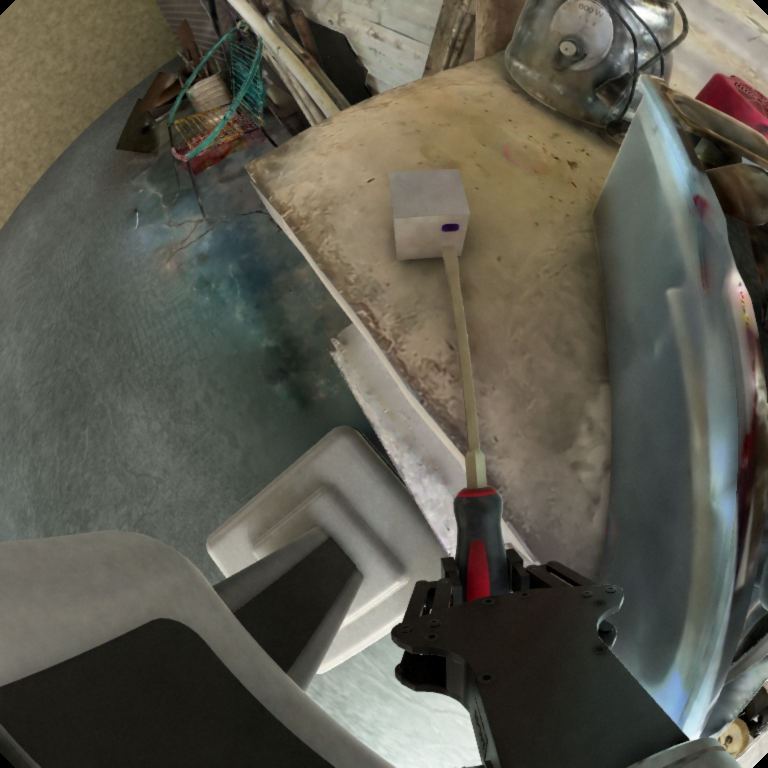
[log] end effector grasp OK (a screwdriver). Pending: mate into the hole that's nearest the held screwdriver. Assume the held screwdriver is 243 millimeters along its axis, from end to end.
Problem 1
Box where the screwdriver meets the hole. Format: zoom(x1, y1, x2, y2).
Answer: zoom(400, 200, 500, 300)
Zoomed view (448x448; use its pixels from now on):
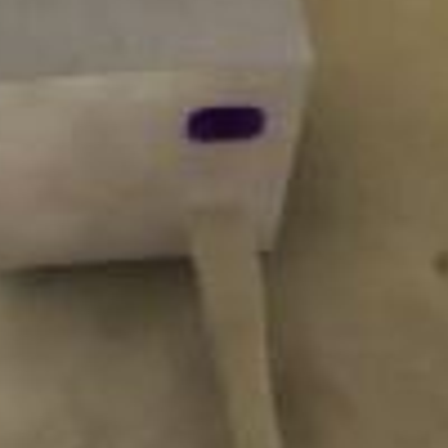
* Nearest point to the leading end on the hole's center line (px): [241, 202]
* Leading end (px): [216, 207]
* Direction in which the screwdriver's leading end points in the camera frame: [-0.07, -0.98, 0.20]
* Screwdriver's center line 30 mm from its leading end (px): [248, 404]
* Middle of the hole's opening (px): [226, 123]
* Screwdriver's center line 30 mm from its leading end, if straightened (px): [249, 403]
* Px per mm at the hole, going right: 7.2
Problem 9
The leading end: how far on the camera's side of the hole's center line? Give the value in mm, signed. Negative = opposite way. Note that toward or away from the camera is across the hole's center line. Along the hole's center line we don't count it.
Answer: 0
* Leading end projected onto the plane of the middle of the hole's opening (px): [202, 128]
